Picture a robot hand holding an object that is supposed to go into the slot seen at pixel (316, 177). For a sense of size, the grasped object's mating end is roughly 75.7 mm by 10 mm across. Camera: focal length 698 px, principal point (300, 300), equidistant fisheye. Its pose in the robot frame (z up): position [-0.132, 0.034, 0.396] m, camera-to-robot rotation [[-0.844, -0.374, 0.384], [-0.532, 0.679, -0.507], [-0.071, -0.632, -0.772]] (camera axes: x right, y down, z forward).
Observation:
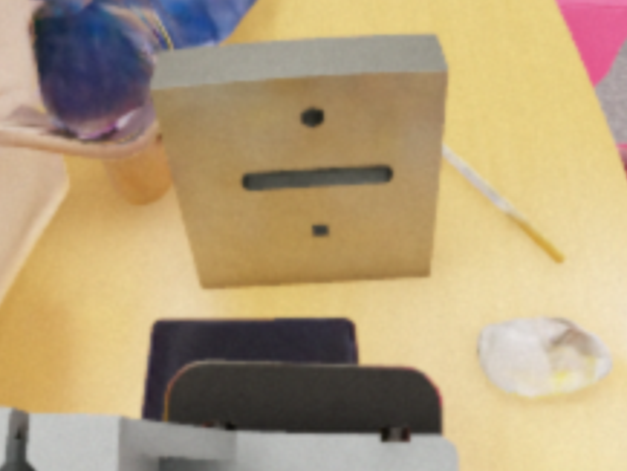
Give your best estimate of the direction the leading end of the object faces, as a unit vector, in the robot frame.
[0.56, -0.83, 0.00]
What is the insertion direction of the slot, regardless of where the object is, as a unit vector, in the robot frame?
[0.54, -0.84, 0.00]
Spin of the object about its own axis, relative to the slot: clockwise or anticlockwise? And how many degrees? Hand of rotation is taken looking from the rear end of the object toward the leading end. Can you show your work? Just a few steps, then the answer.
Across its leading end, its midline runs from (155, 322) to (352, 321)
Matched to the slot, that would run from (156, 328) to (352, 315)
So it's rolled about 5° clockwise
Answer: 5° clockwise
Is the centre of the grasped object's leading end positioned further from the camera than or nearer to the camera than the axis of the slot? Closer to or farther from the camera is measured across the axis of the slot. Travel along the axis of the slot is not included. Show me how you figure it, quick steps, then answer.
Leading end at (253, 322), slot at (316, 177)
Gap along the axis ≈ 115.7 mm
Pushed straight in, it lands at (262, 132)
Its miss has a component of 45.5 px nearer to the camera
Scale that way ≈ 1.55 px/mm
Offset = 45.5 / 1.55 = 29.4 mm
Answer: Nearer
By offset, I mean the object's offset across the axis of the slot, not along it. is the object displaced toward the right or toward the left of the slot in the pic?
toward the left
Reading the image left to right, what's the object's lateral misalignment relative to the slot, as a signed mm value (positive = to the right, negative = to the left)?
-27.4 mm
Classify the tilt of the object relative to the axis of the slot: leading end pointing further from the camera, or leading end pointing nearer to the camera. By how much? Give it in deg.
0°
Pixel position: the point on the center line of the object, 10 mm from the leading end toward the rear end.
(253, 344)
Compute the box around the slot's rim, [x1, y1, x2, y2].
[241, 165, 392, 191]
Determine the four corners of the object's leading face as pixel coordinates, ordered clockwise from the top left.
(153, 315), (353, 314), (351, 327), (156, 329)
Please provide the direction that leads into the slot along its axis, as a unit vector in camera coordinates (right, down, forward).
[-0.01, -0.77, 0.63]
